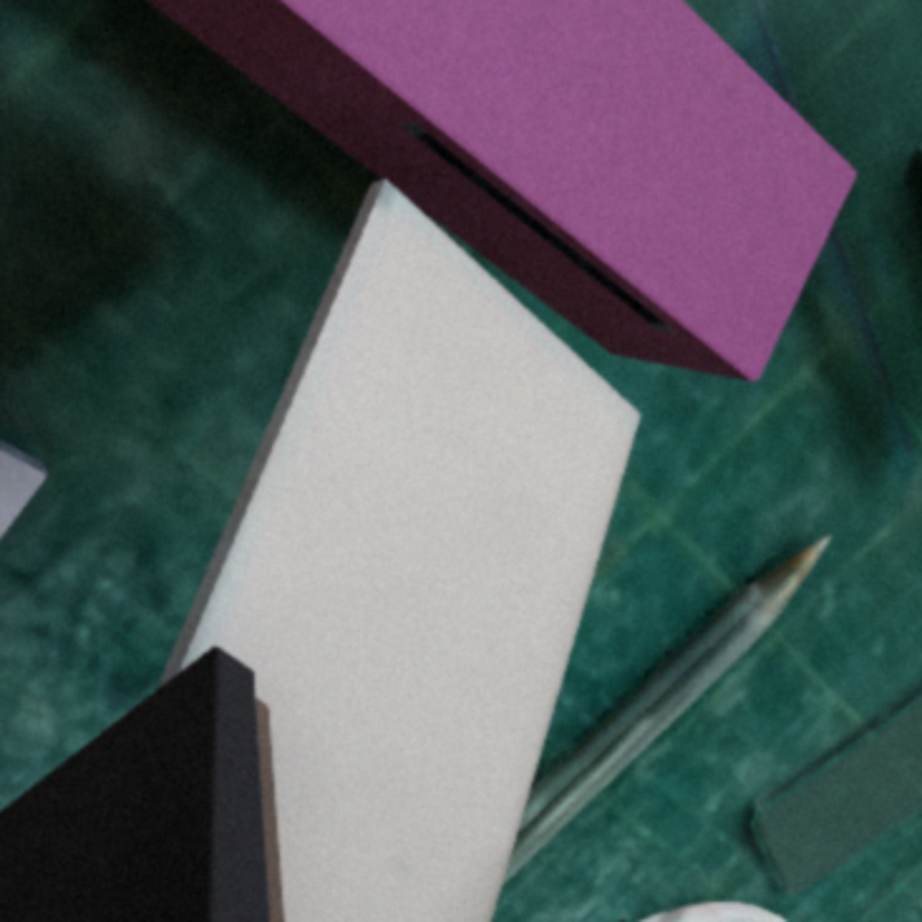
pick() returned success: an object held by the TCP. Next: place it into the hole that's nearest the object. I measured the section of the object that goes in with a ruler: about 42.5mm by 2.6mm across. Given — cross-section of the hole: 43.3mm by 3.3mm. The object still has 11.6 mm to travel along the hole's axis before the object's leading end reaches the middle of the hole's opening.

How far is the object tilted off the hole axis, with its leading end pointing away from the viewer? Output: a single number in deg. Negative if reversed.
20

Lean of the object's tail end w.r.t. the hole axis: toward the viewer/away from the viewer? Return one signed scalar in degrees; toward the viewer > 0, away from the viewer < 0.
20

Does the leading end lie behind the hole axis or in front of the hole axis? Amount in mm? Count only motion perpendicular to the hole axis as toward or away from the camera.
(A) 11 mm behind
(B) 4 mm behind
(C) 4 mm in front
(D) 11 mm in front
D

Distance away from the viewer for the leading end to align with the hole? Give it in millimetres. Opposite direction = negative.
11

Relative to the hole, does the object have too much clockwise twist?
No.

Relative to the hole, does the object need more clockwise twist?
Yes.

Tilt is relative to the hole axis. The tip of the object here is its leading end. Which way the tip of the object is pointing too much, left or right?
It points too much to the left.
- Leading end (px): (513,299)
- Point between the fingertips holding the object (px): (340,892)
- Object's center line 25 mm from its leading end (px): (444,497)
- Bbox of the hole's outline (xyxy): [411, 133, 667, 325]
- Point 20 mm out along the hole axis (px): (468,383)
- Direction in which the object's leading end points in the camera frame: [0.35, -0.79, 0.50]
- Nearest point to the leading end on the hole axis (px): (501,320)
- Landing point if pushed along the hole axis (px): (561,208)
